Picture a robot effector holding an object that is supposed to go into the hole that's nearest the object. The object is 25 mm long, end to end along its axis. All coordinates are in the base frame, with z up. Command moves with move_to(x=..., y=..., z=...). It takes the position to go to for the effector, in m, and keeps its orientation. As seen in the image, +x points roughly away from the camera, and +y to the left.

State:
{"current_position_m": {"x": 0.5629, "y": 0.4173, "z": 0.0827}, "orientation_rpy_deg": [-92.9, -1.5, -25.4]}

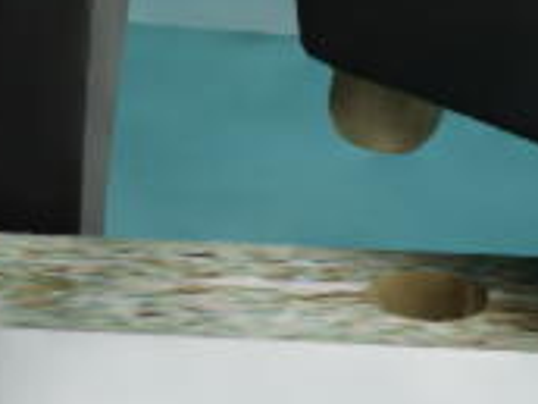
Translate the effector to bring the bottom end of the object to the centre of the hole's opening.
move_to(x=0.5554, y=0.4139, z=0.0745)

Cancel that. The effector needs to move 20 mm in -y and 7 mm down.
move_to(x=0.5629, y=0.3973, z=0.0757)

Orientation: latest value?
[-92.9, -1.5, -25.4]
